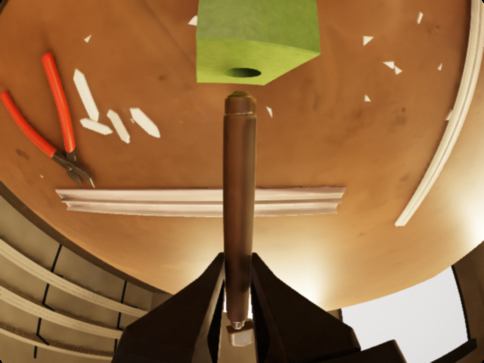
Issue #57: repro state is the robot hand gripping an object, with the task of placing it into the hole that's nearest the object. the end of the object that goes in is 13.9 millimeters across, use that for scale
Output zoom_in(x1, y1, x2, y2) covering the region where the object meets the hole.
zoom_in(170, 60, 330, 220)
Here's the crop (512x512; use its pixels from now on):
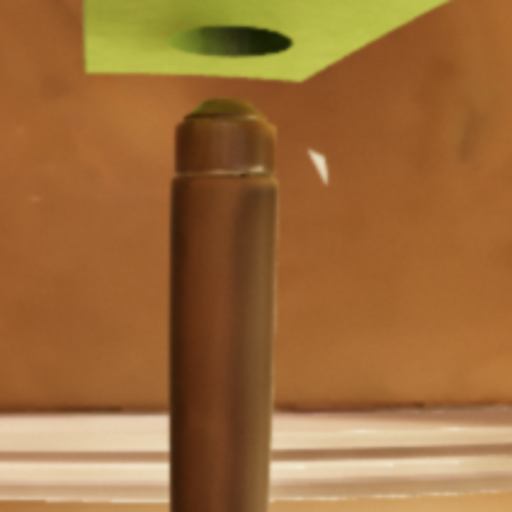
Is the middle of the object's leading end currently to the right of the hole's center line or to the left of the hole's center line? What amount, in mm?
0 mm
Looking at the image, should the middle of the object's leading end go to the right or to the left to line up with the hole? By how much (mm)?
0 mm
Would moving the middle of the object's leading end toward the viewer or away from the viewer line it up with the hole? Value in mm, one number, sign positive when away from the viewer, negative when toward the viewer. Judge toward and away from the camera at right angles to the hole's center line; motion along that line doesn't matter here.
-5
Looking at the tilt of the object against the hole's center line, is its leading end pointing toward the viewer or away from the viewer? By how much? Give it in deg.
toward, 1°
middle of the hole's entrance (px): (230, 42)
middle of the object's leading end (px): (226, 101)
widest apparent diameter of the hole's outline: 126 px
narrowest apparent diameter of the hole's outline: 31 px
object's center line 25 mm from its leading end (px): (222, 289)
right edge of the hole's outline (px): (293, 44)
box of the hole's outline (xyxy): [167, 25, 292, 57]
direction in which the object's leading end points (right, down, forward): [0.02, -0.96, -0.28]
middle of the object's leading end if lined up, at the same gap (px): (229, 95)
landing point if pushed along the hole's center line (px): (226, 51)
